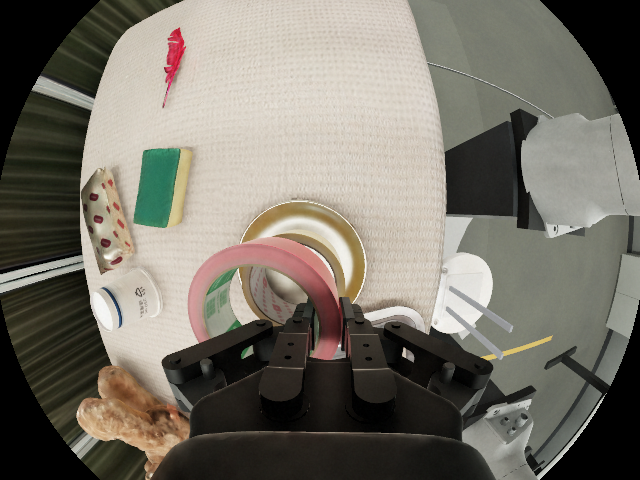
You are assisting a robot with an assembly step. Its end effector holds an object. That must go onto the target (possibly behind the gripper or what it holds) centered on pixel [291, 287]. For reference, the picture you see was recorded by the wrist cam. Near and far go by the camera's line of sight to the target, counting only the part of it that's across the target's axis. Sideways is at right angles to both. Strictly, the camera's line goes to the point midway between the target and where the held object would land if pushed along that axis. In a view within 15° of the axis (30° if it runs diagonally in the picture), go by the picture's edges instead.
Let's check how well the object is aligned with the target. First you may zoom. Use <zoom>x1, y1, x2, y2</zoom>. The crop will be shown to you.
<zoom>160, 150, 410, 400</zoom>
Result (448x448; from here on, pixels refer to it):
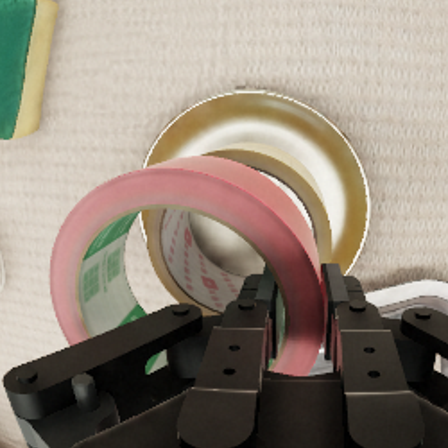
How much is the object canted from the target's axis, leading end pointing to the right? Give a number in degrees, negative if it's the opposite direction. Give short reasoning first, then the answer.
Leading end at [203, 270]
30 mm back along its center line: [184, 299]
If it were straight, that would be at [184, 300]
The difference has a component of 0.0 px to the right
At about 2.7 px/mm, that's 0.0 / 2.7 = 0.0 mm
Its rear end leans asin(0.0 / 30) = 0° that way
Final answer: 0
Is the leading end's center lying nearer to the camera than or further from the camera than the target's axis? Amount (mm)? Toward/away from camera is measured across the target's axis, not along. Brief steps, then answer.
Leading end at [203, 270], target at [235, 245]
Gap along the axis ≈ 19.3 mm
Pushed straight on, it lands at [212, 255]
Its miss has a component of 20.5 px further from the camera
Scale that way ≈ 1.9 px/mm
Offset = 20.5 / 1.9 = 10.8 mm
Final answer: further, 10.8 mm
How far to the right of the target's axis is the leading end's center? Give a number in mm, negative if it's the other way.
-7.2
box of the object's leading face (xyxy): [100, 156, 318, 364]
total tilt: 1°
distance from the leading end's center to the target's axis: 12.9 mm
